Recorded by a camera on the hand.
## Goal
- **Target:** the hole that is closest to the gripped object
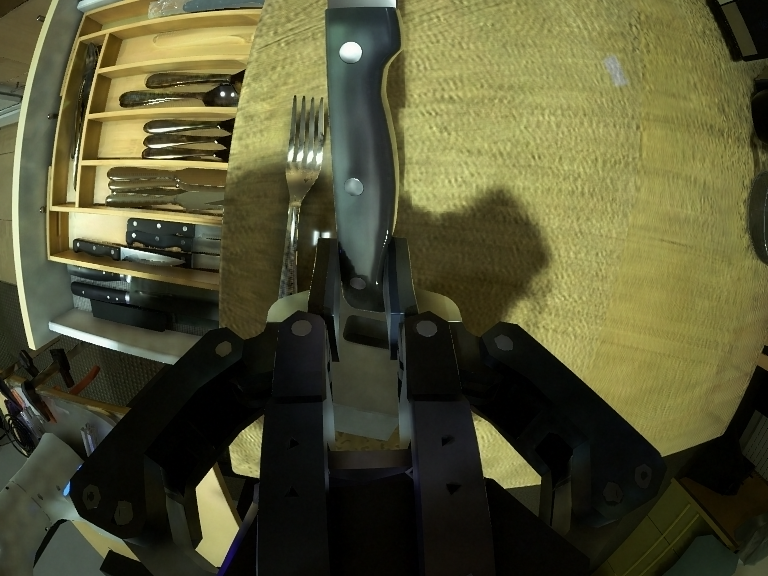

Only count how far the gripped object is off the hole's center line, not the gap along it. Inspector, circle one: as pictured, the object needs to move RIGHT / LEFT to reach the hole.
Right
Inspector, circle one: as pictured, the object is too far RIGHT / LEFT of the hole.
Left
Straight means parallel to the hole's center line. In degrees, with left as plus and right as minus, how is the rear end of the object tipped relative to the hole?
+8°
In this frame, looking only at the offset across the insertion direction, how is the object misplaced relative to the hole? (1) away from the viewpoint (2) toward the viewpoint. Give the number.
2
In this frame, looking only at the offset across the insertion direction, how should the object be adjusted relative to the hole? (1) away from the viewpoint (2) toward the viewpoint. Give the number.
1
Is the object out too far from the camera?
No
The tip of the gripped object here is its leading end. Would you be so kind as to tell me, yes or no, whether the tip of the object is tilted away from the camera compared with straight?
No
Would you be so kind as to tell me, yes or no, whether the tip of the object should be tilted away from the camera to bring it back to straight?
Yes
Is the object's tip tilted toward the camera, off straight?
Yes.
